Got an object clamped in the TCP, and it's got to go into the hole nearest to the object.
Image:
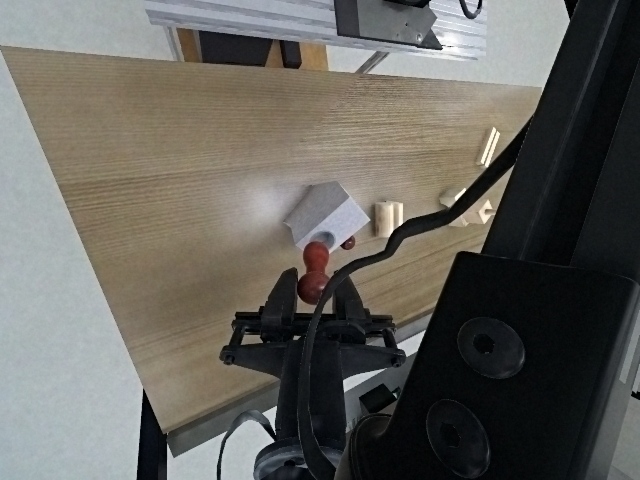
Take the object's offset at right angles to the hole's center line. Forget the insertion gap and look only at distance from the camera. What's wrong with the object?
Too close to the camera.
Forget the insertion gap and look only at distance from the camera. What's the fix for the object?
Move it away from the camera.
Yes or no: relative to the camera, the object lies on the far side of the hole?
No
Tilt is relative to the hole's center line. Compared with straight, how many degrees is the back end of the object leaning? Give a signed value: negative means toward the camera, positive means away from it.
-7°
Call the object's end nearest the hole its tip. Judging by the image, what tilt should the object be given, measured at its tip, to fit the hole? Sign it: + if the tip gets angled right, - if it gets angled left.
-12°
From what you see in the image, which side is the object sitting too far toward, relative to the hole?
The left
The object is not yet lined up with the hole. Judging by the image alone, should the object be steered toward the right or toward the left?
Toward the right
